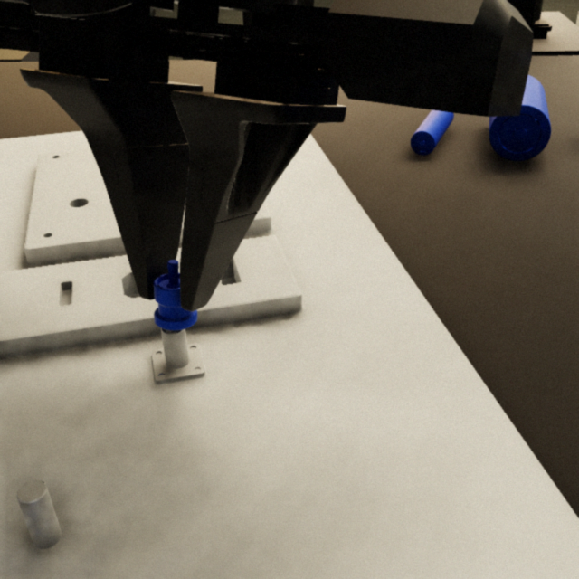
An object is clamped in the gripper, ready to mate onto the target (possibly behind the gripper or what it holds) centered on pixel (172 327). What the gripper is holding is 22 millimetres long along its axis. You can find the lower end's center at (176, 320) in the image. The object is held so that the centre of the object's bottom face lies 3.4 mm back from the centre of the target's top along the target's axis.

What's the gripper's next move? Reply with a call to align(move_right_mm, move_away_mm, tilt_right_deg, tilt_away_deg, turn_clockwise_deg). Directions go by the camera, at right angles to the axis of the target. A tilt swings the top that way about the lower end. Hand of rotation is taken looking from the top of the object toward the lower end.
align(-1.4, 0.9, -4, -6, 0)
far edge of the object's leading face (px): (174, 309)
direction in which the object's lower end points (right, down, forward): [-0.03, 0.89, 0.46]
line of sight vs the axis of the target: 54°
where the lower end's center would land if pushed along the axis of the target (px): (177, 328)
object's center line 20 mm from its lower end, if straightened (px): (169, 270)
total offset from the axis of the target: 0.002 m
